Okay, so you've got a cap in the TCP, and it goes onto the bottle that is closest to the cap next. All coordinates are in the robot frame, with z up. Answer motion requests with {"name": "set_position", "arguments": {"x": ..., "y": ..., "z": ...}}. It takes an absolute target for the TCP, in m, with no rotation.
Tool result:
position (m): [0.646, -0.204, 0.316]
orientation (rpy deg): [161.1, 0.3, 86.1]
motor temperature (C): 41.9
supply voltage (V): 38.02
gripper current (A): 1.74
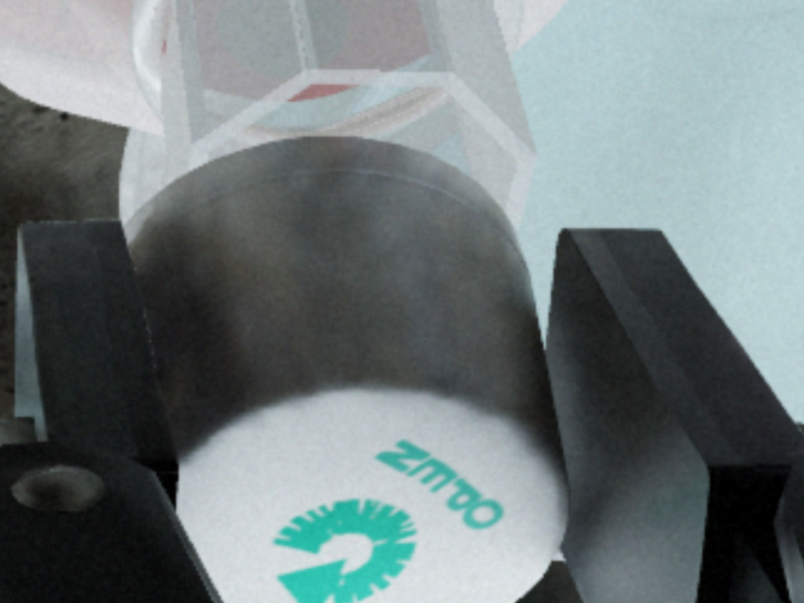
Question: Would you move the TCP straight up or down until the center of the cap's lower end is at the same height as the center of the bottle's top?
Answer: {"name": "set_position", "arguments": {"x": 0.646, "y": -0.204, "z": 0.310}}
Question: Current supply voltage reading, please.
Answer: 38.02 V
